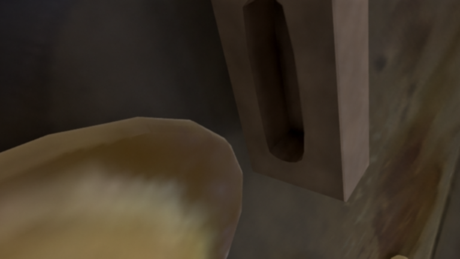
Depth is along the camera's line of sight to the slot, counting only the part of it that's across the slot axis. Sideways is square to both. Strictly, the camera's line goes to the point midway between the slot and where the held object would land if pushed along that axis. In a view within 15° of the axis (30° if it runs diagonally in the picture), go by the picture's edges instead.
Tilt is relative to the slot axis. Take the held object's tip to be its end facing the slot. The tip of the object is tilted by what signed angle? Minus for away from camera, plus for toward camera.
+10.8°
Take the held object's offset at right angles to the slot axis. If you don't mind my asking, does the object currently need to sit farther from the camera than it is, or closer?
closer
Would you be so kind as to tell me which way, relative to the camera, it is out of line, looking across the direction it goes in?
Away from the camera
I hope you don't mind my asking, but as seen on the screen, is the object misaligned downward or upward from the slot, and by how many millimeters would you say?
Downward, 3.3 mm
